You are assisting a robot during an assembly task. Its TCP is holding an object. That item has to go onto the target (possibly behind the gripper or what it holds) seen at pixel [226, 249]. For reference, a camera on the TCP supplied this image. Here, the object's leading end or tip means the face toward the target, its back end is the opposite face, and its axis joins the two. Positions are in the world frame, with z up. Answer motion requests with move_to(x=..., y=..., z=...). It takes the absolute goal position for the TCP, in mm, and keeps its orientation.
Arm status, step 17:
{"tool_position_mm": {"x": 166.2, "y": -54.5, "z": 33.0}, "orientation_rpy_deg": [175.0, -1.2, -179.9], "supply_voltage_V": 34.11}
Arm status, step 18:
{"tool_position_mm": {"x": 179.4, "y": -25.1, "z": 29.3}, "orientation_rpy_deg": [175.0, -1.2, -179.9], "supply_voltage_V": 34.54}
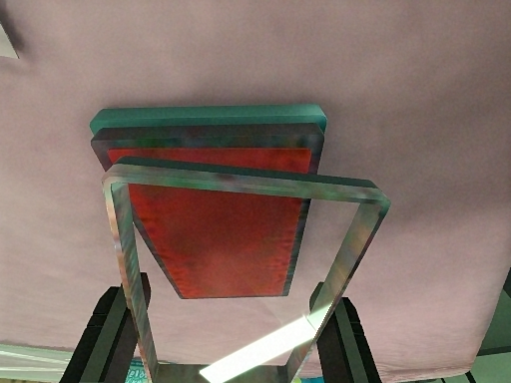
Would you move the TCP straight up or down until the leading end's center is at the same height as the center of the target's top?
move_to(x=179.4, y=-25.1, z=8.0)
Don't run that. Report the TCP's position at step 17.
{"x": 166.2, "y": -54.5, "z": 33.0}
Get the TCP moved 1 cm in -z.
move_to(x=179.4, y=-25.1, z=19.3)
